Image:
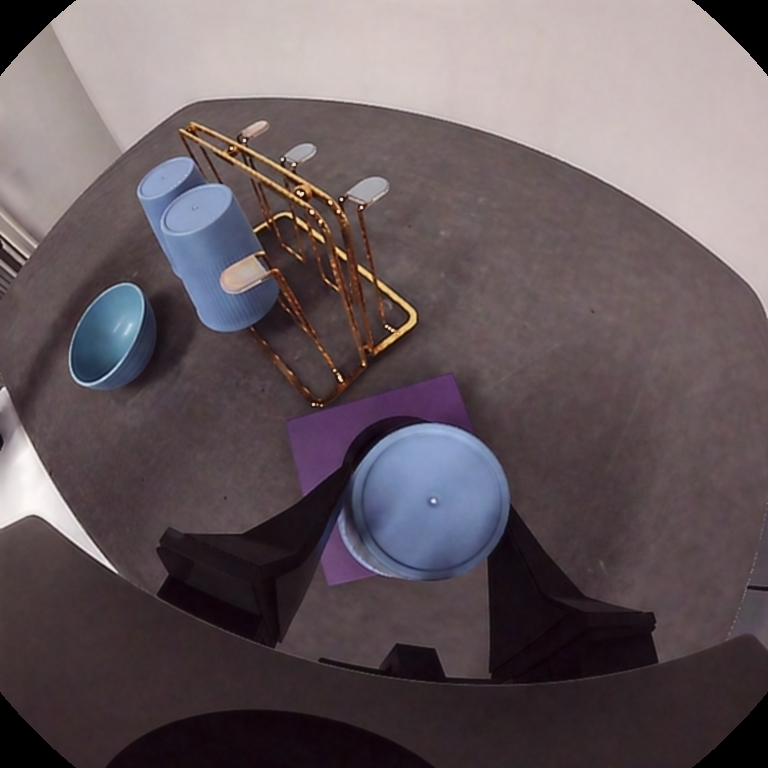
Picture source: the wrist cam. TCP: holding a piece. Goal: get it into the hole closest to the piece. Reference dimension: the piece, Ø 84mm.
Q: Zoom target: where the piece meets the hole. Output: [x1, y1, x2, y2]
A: [270, 360, 600, 690]
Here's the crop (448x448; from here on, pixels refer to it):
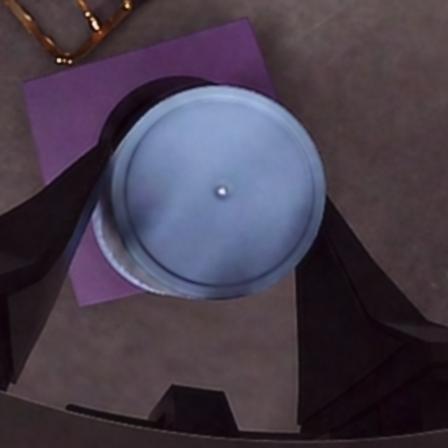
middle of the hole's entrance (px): [180, 157]
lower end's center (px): [180, 209]
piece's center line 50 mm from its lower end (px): [193, 204]
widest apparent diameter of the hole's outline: 168 px
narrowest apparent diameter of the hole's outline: 165 px
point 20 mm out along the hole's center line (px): [181, 154]
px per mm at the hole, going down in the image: 2.0
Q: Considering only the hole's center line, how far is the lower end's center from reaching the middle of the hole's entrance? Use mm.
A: Can't tell exactly from nearly end-on: probably 0 to 24 mm. A look from the side would help.
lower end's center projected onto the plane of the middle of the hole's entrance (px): [180, 209]
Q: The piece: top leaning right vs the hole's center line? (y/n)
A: yes
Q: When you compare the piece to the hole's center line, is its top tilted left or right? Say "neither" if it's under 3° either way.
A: right
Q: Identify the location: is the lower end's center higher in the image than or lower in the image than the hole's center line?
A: lower
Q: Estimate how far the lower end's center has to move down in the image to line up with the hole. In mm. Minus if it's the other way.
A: -26.0
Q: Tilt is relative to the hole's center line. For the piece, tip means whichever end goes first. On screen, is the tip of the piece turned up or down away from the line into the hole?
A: down
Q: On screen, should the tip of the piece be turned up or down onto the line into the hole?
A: up
